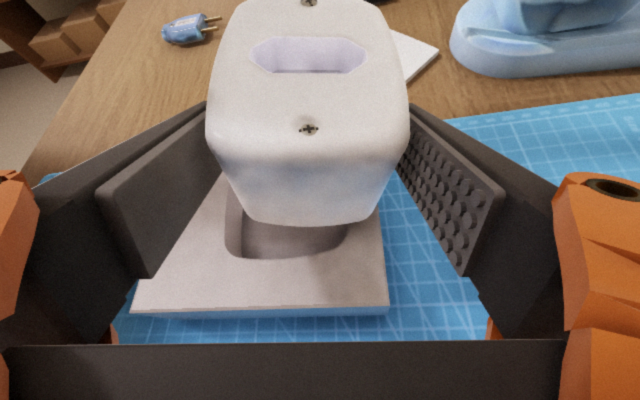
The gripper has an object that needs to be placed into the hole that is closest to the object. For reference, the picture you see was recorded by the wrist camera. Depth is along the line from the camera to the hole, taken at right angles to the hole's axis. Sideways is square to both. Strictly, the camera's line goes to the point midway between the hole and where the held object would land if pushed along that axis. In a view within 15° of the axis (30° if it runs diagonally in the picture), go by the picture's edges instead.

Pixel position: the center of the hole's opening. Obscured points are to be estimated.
(286, 178)
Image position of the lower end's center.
(309, 150)
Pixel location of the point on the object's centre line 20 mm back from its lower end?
(309, 118)
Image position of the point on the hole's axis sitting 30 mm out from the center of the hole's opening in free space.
(264, 139)
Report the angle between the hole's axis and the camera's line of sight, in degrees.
37
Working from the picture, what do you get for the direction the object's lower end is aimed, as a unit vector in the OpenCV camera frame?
[-0.03, 0.49, 0.87]
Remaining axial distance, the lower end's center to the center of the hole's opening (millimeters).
11.0 mm
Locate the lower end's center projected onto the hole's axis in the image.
(279, 166)
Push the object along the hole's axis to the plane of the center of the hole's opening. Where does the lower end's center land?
(314, 163)
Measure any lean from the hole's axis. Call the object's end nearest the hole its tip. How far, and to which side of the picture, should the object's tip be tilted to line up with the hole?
12° to the right
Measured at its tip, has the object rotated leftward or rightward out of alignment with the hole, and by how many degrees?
Leftward, 12°
